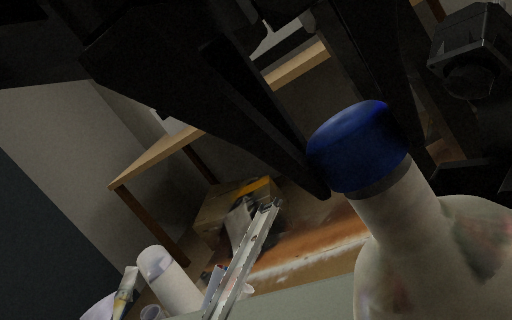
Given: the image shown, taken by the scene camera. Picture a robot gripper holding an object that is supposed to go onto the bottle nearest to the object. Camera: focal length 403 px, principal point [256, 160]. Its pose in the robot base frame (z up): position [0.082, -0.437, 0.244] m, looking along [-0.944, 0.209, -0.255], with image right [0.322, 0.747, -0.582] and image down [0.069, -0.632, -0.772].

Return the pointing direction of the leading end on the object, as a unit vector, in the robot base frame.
[-0.01, 0.02, -1.00]
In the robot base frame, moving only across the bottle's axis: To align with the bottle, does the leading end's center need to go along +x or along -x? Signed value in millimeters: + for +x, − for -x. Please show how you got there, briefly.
Move right ≈ 0.2 mm, along [0.43, 0.90, 0.00]
Move to the far side ≈ 1.7 mm, along [-0.90, 0.43, 0.00]
x: 0.2 × 0.43 + 1.7 × -0.9 = -1.4 mm
Answer: -1.4
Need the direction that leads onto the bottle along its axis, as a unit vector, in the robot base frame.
[0.00, 0.00, -1.00]
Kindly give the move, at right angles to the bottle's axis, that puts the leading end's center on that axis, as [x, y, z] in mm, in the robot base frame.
[-1.4, 0.9, 0.0]
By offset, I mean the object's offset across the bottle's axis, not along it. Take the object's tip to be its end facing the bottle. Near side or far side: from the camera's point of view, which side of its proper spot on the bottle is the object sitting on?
Near side
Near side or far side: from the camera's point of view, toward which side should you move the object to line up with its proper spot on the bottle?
Far side
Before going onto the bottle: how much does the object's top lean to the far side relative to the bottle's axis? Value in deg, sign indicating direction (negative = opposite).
-1
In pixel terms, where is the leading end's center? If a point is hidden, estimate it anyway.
[367, 162]
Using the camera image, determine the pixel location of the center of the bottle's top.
[376, 174]
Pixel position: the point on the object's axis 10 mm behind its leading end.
[350, 138]
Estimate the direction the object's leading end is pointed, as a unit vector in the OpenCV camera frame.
[0.60, 0.76, 0.27]
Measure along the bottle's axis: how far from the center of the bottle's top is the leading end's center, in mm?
5.9 mm
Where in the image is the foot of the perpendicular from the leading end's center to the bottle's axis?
[366, 160]
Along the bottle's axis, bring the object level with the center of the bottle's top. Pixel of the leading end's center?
[376, 177]
